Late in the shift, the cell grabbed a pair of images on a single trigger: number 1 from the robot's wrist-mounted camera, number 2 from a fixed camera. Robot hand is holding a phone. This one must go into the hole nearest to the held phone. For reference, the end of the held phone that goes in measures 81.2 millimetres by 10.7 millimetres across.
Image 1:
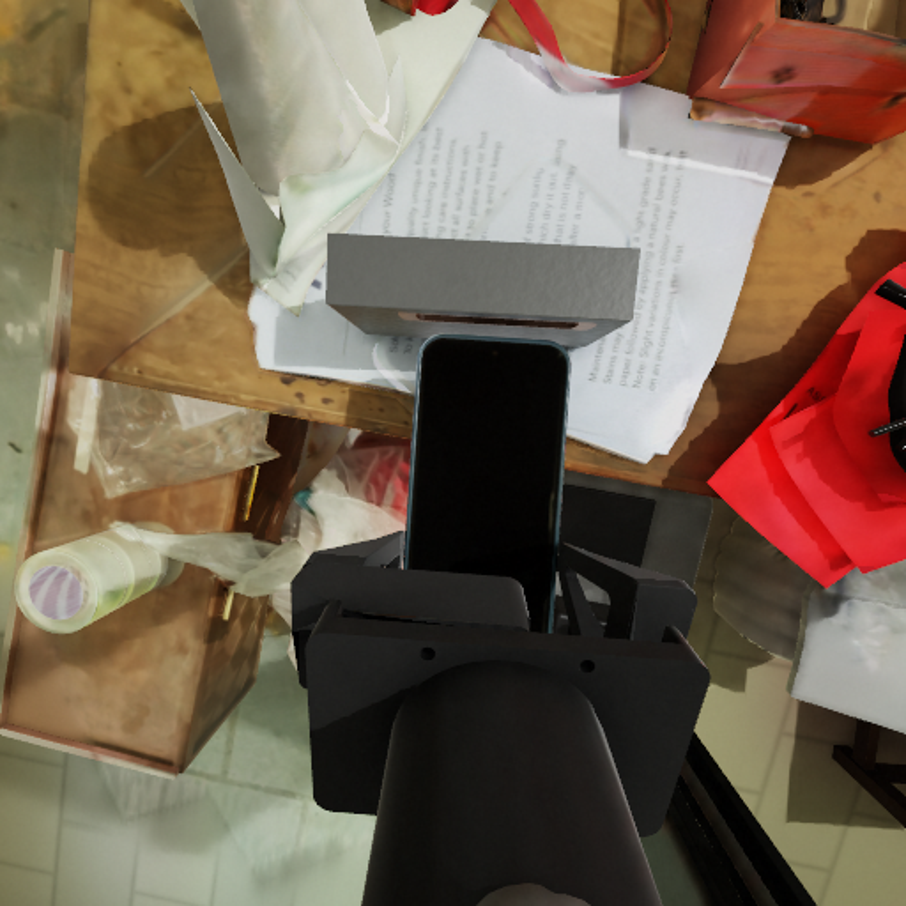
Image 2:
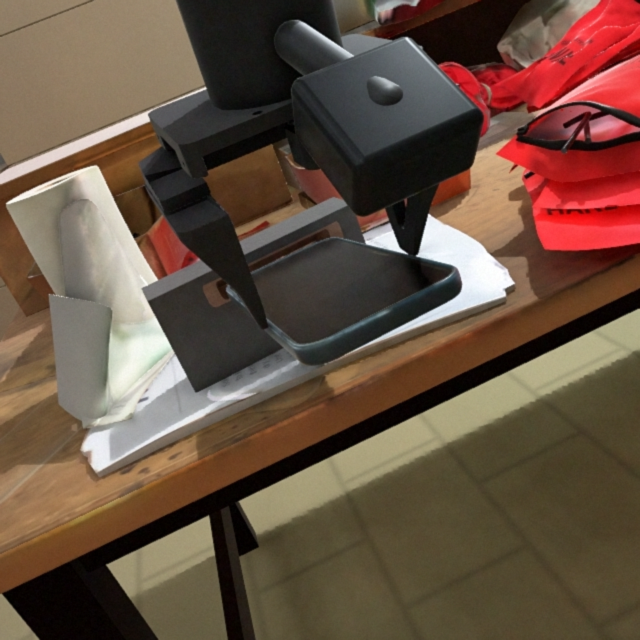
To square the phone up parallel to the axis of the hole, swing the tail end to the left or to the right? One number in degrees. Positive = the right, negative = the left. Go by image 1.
-0.3
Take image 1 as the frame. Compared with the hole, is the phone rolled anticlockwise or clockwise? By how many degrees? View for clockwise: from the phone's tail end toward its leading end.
1.1° clockwise
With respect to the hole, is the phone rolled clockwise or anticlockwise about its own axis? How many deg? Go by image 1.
1.1° clockwise
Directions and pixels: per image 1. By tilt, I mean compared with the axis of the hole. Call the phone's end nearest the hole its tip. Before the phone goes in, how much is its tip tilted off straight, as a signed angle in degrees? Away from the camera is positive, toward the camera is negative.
+5.4°
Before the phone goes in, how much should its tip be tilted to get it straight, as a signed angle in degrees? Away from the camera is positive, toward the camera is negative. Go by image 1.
-5.4°
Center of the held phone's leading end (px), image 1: (494, 338)
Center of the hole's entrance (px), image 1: (495, 321)
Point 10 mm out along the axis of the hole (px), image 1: (494, 340)
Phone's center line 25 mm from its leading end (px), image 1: (491, 385)
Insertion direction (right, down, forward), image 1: [0.06, -0.99, -0.10]
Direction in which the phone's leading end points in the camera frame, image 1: [0.07, -1.00, -0.01]
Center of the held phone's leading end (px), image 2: (280, 266)
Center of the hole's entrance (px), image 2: (276, 264)
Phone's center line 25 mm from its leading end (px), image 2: (291, 271)
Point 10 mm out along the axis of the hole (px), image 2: (280, 267)
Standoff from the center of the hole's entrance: 9 mm
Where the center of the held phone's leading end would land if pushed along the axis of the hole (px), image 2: (276, 263)
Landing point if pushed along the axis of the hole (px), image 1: (496, 321)
